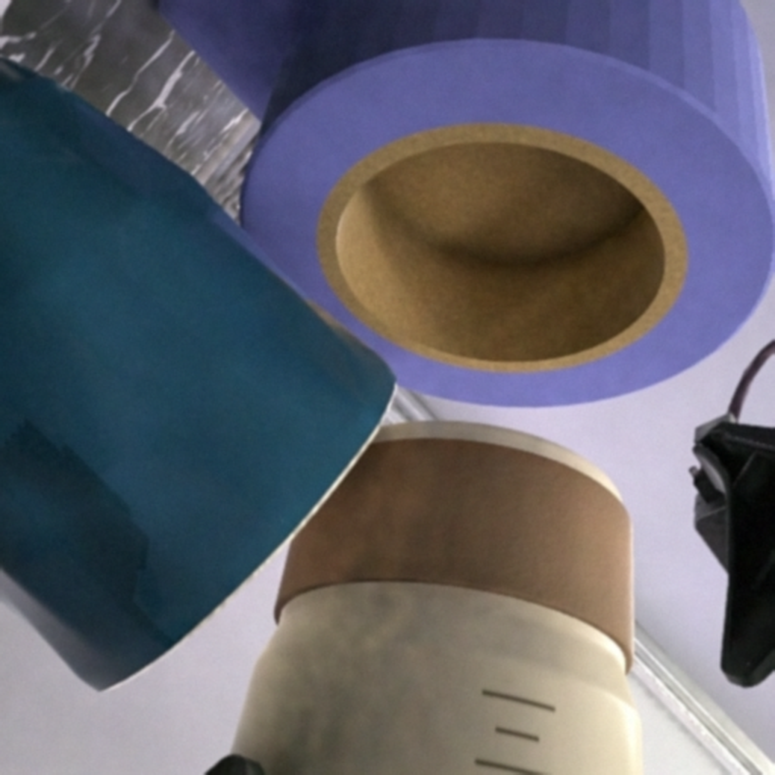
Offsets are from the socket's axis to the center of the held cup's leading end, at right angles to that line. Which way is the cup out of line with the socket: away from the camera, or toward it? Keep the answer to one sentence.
It is out of line away from the camera.
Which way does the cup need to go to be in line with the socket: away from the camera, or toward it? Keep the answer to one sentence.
It needs to go toward the camera.
